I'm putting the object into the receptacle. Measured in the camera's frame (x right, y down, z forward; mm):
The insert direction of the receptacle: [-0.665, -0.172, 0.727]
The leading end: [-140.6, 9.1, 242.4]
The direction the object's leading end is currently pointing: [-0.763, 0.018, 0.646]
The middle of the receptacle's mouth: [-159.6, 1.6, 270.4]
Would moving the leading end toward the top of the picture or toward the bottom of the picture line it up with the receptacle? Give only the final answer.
up
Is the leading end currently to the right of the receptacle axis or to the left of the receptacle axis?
left
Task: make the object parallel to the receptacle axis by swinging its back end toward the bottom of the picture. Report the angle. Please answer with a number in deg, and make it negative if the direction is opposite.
10
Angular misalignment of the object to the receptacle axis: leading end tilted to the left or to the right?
left
